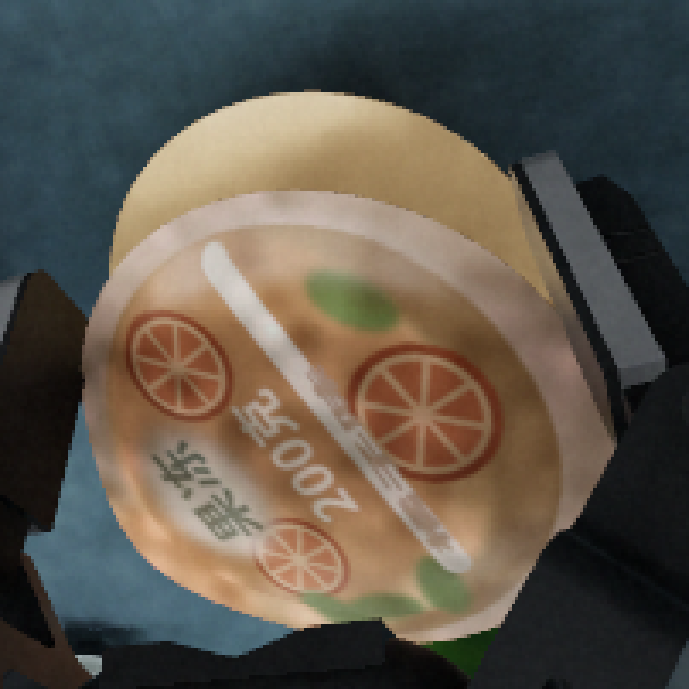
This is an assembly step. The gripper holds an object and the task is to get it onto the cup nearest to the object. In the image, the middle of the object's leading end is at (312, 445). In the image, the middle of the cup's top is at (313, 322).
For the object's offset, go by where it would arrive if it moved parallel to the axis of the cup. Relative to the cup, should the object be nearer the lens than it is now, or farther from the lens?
Nearer
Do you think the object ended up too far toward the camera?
No
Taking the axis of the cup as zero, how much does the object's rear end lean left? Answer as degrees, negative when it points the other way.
1
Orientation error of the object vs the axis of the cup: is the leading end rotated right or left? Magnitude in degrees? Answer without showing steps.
1° right
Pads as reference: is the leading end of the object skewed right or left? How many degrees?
Hard to tell from this view: somewhere between 28° left and 22° right. A closer look or another angle would help.
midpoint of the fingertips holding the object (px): (277, 225)
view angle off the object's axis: 43°
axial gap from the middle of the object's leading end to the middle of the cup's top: 24.7 mm
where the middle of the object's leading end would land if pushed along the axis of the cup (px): (335, 358)
